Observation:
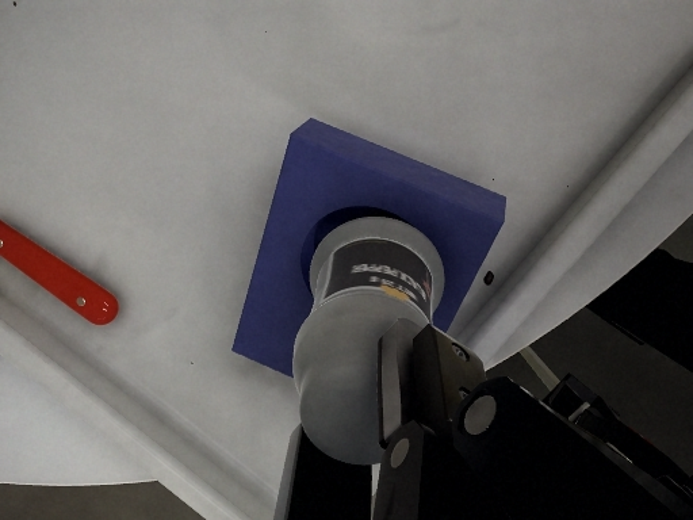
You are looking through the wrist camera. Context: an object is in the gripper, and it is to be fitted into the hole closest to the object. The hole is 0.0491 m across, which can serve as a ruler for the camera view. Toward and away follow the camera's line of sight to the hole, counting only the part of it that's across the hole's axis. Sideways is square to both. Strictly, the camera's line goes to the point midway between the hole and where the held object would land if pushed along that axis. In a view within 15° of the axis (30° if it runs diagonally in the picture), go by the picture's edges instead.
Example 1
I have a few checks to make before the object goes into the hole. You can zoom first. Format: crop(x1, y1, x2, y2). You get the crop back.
crop(70, 90, 500, 520)
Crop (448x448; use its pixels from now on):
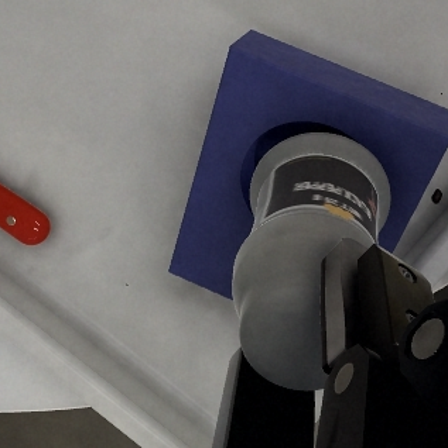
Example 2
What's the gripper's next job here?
Swing the object's back end 8° to the left and 5° away from the viewer, pivoting on its leading end. Shift the object 3.8 mm to the left and 5.6 mm away from the viewer. Then slide it straight in.
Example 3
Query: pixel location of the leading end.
[319, 195]
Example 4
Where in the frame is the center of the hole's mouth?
[309, 189]
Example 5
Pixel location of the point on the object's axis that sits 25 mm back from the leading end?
[314, 237]
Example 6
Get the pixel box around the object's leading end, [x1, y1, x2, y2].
[251, 130, 390, 253]
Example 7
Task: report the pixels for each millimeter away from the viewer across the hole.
2.5
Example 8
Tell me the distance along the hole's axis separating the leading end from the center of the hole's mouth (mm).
9.6
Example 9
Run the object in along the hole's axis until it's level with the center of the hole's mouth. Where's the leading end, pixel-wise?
[326, 181]
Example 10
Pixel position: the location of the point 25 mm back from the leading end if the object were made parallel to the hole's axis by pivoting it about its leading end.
[300, 237]
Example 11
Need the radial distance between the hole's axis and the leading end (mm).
6.7
